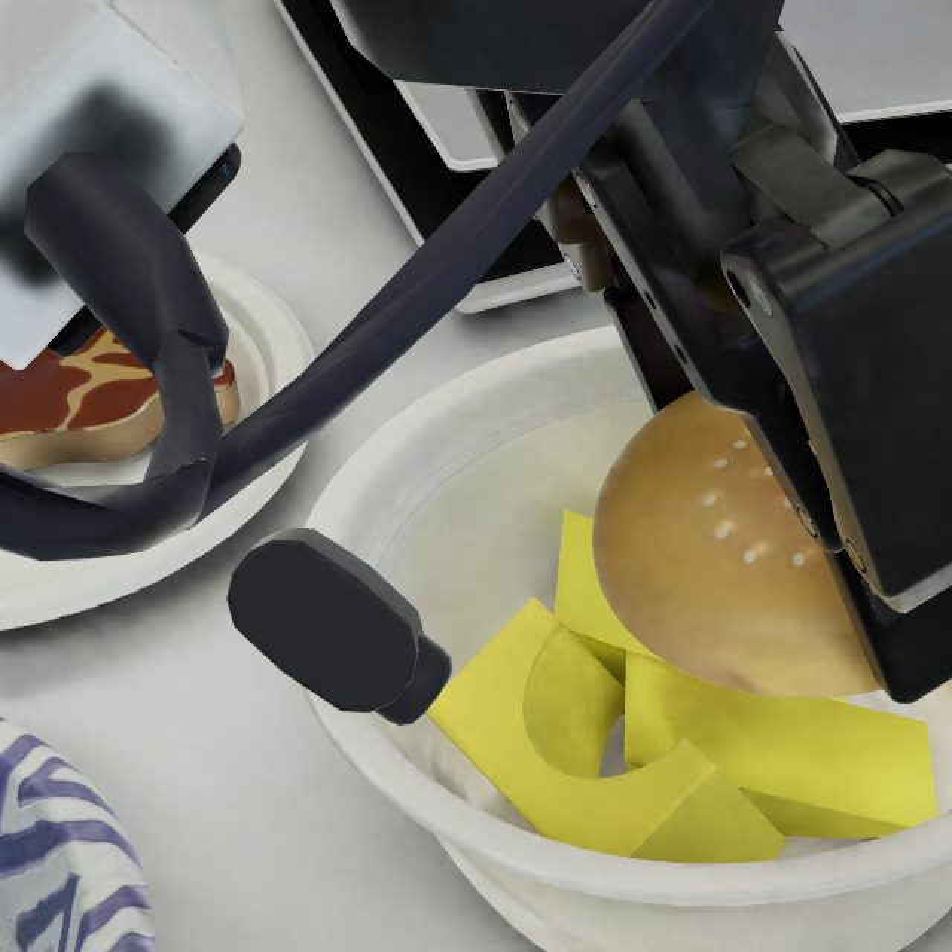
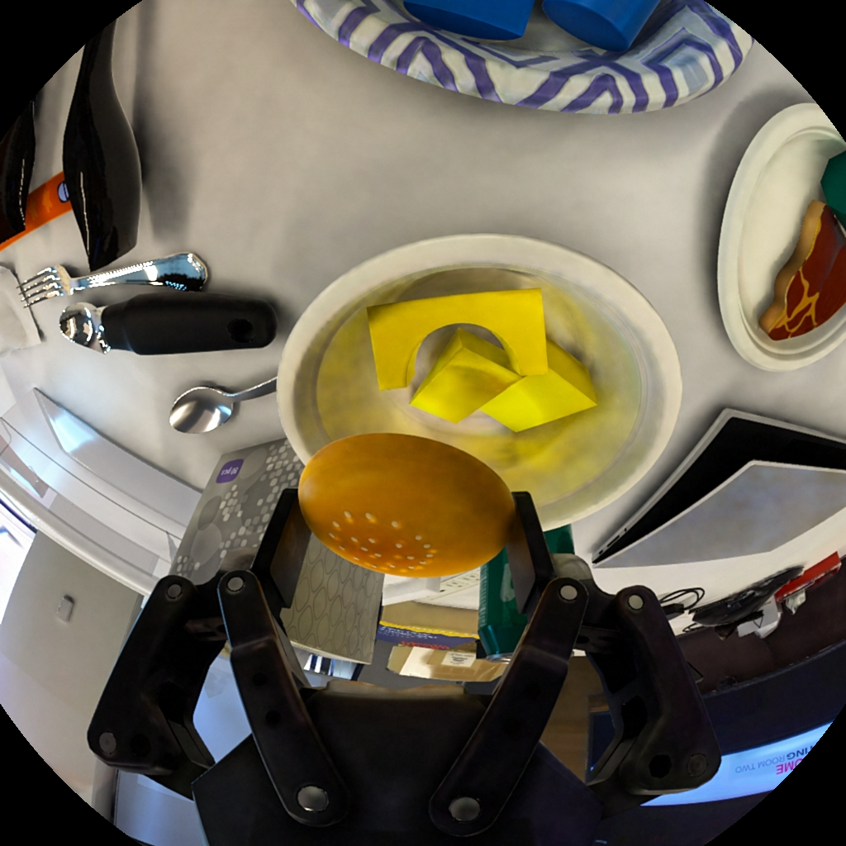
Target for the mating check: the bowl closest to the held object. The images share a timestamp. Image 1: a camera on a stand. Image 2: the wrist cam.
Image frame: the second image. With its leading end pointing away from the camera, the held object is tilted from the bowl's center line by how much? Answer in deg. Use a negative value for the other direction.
+2.7

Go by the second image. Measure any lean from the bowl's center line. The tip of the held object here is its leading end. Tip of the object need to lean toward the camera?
Yes

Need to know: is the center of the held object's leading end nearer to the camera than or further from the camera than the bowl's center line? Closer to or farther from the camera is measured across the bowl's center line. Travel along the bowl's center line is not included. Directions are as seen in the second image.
Further

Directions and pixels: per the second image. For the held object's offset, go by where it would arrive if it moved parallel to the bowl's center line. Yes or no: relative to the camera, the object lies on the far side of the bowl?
Yes
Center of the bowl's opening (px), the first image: (709, 568)
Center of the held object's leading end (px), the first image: (815, 541)
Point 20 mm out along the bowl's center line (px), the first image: (707, 483)
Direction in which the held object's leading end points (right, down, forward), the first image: [0.11, 0.75, 0.65]
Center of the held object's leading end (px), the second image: (406, 506)
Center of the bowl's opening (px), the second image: (481, 447)
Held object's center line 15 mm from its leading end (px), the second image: (400, 544)
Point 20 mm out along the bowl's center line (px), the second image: (481, 493)
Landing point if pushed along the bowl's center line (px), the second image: (413, 455)
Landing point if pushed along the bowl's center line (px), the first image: (813, 640)

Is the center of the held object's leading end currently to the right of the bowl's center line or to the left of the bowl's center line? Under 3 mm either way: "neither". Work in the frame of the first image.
Right
